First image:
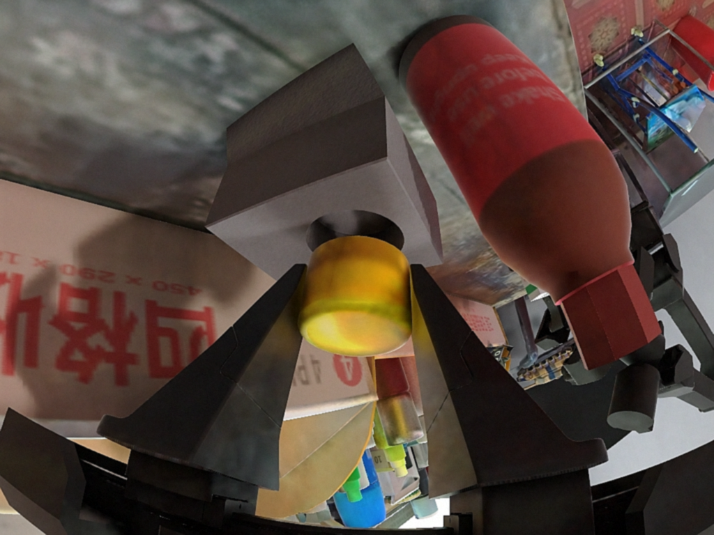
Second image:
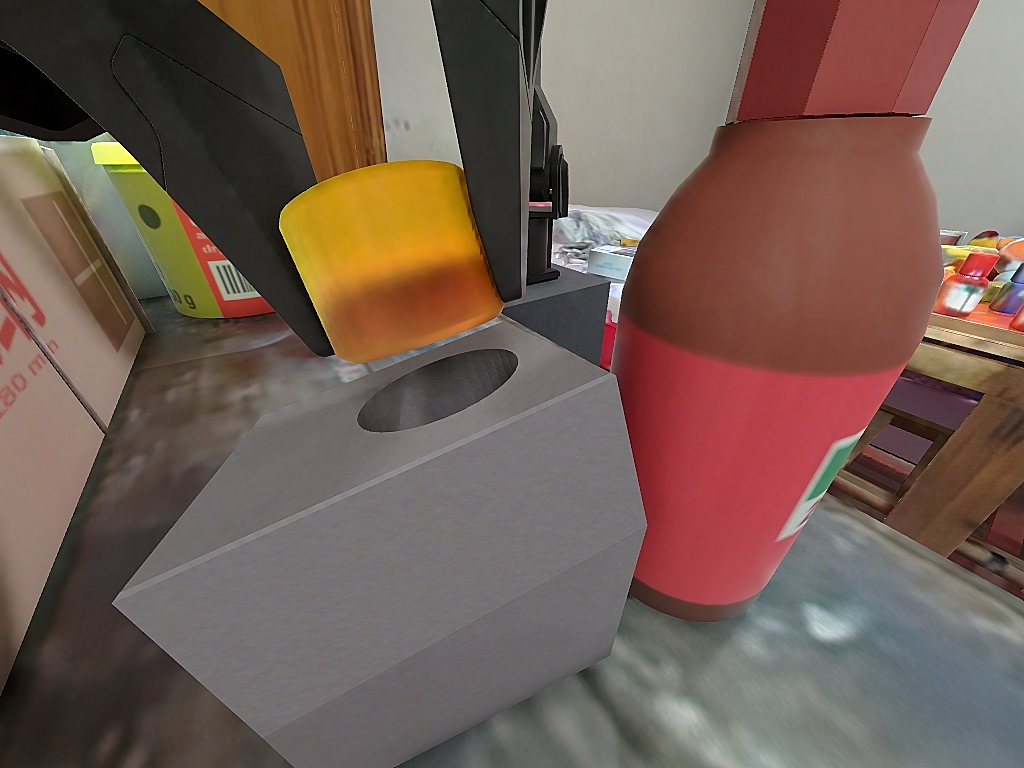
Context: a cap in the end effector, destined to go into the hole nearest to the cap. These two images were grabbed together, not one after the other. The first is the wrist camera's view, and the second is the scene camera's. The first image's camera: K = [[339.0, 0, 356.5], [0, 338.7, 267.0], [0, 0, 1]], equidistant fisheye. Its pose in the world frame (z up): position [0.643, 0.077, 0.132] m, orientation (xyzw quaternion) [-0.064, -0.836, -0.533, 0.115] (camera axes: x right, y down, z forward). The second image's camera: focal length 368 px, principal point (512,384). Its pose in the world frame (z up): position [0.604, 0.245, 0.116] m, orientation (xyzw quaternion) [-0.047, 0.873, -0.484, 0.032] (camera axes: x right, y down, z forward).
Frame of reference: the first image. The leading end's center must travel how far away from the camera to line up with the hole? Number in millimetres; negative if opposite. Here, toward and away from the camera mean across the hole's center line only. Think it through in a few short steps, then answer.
The first image: leading end at (359,266), hole at (354,241)
The second image: leading end at (428,336), hole at (438,383)
Let g be the gap along the axis, d the offset away from the first image's camera, and s the offset to the right in the first image
s ≈ 1.9 mm
In the first image it looks 8.2 mm out along the axis: 0.82 g + 0.57 d - 0.01 s = 8.2
In the second image it looks 9.4 mm out along the axis: 0.95 g - 0.29 d - 0.15 s = 9.4
Solving: g = 10.1 mm, d = -0.2 mm
So: +0.2

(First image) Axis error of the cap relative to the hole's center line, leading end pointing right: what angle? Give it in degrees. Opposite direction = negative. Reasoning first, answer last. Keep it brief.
Leading end at (359,266)
20 mm back along its center line: (355,317)
If it were straight, that would be at (356,321)
The difference has a component of 1.4 px left
At about 3.26 px/mm, that's 1.4 / 3.26 = 0.4 mm
Its rear end leans asin(0.4 / 20) = 1° that way, so its leading end points right
So: +1

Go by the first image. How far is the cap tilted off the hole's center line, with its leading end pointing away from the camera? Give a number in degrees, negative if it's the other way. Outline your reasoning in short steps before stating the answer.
If it were straight, the cap would be seen about 59° from end-on
It's seen about 51° from end-on
Its rear end leans 59 - 51 = 8° toward the camera, so its leading end points away from the camera
So: +8
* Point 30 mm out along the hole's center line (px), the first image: (350,320)
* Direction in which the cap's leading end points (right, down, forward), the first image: [0.06, -0.78, 0.62]
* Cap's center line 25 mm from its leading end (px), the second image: (379,205)
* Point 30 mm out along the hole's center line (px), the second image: (376,237)
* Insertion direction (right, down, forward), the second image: [0.29, 0.87, 0.39]
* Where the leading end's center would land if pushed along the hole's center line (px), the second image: (447,381)
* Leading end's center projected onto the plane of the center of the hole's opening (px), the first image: (360,241)
